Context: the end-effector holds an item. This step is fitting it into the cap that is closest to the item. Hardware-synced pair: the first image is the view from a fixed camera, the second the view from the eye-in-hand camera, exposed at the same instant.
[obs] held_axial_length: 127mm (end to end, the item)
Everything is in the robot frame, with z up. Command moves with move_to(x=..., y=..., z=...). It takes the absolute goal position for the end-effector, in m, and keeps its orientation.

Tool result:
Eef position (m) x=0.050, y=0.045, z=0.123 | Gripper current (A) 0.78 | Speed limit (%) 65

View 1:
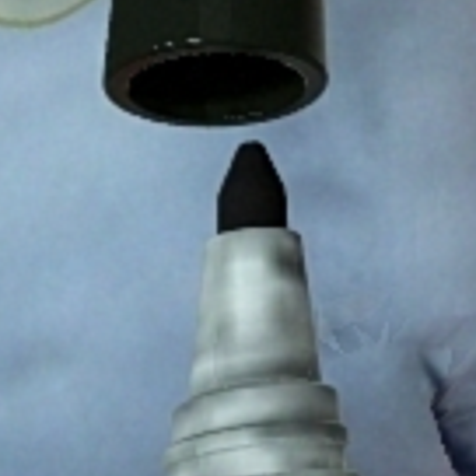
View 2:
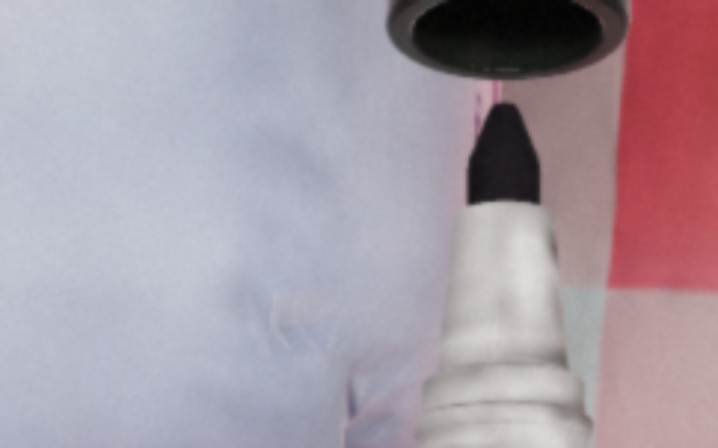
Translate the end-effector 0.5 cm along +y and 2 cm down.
move_to(x=0.050, y=0.050, z=0.103)
